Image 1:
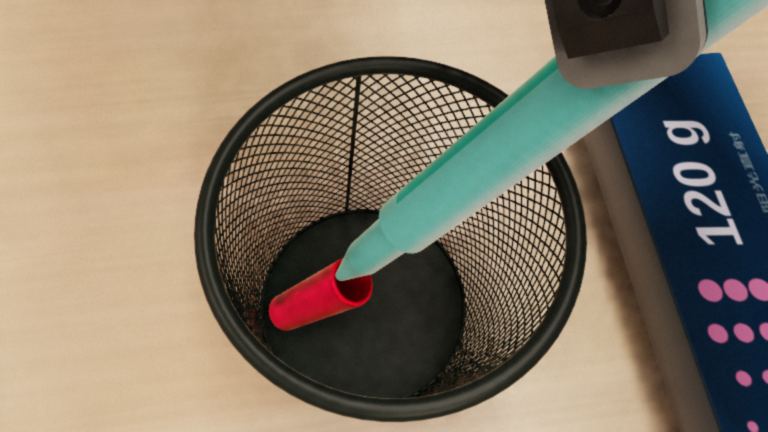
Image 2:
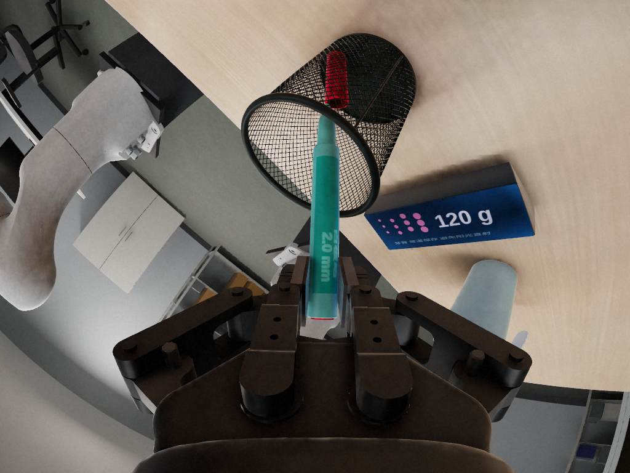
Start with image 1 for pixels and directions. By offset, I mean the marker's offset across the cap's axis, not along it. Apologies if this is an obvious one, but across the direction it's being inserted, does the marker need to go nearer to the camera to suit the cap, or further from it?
further

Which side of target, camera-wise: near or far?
Near.

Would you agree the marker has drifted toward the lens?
Yes

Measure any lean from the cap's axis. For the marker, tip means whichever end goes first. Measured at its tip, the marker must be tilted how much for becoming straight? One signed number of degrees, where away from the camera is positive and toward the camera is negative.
-2.0°

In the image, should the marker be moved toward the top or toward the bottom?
Bottom

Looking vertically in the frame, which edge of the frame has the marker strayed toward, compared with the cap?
The top edge

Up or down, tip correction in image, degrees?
Up 7.6°

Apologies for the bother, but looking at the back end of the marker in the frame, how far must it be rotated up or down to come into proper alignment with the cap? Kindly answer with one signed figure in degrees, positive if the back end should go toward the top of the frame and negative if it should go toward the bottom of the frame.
-7.6°
